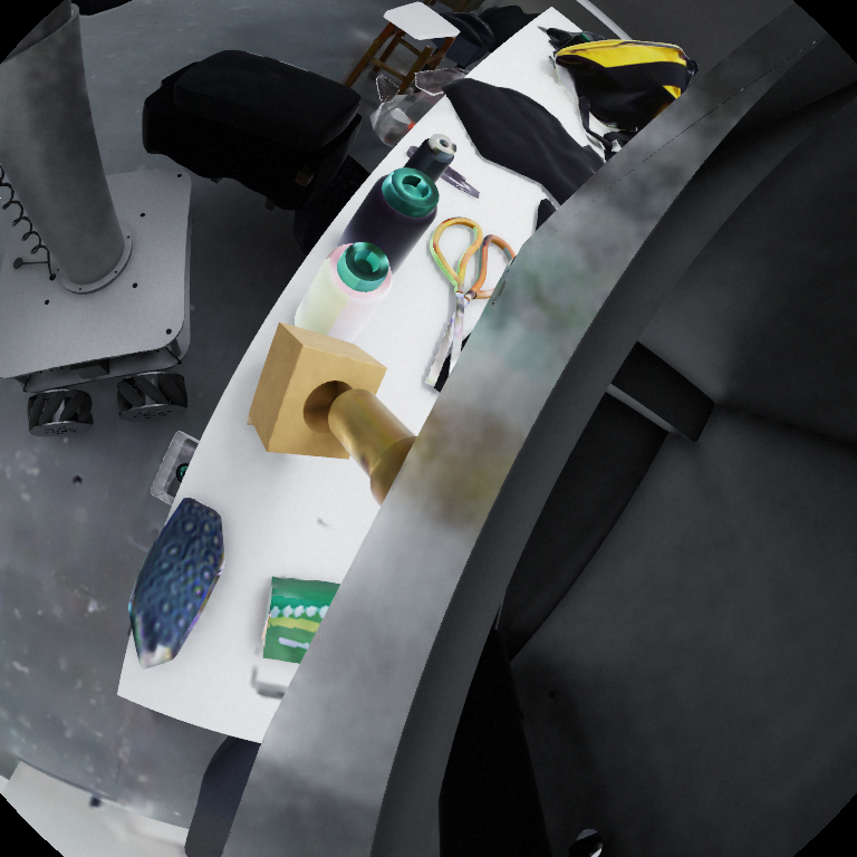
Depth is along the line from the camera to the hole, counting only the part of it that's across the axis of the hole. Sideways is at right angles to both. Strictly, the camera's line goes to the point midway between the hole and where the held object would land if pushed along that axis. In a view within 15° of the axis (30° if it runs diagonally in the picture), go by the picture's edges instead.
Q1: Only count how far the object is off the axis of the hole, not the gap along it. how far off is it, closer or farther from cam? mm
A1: farther, 8.5 mm
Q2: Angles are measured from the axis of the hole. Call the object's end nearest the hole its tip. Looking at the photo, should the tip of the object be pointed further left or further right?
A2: It should be pointed further left.
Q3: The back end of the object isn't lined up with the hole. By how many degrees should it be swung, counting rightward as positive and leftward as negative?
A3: +2°
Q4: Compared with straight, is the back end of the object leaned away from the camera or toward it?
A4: Toward the camera
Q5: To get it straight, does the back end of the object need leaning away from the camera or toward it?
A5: Away from the camera
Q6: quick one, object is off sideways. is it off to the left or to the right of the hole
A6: to the right
